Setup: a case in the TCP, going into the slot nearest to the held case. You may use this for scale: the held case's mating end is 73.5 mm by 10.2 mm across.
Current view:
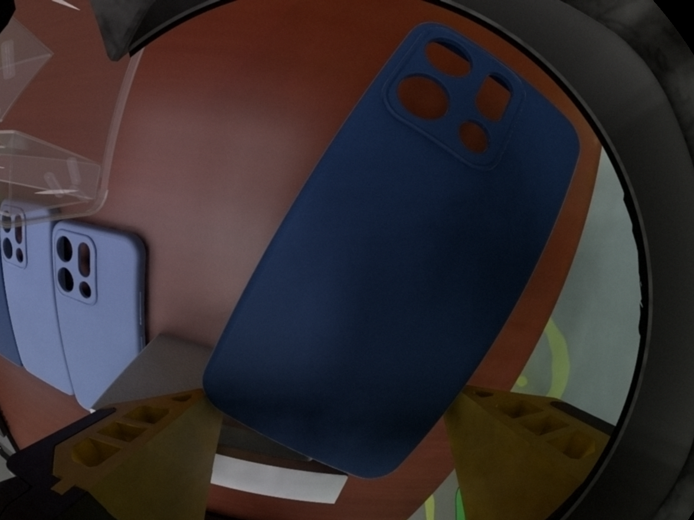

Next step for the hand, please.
Tilt the case's rear end 19 degrees left and 7 degrees towards the camera, pivoting on its leading end. Twist it 6 degrees counterclockwise, as seen from its rear end. Move the case 25.4 mm left and 12.6 mm away from the camera. Then guide it straight in.
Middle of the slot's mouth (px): (222, 434)
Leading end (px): (291, 442)
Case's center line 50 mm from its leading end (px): (373, 323)
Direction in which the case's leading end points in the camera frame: [-0.51, 0.85, 0.11]
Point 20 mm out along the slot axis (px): (223, 399)
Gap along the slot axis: 16.2 mm
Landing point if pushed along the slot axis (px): (285, 468)
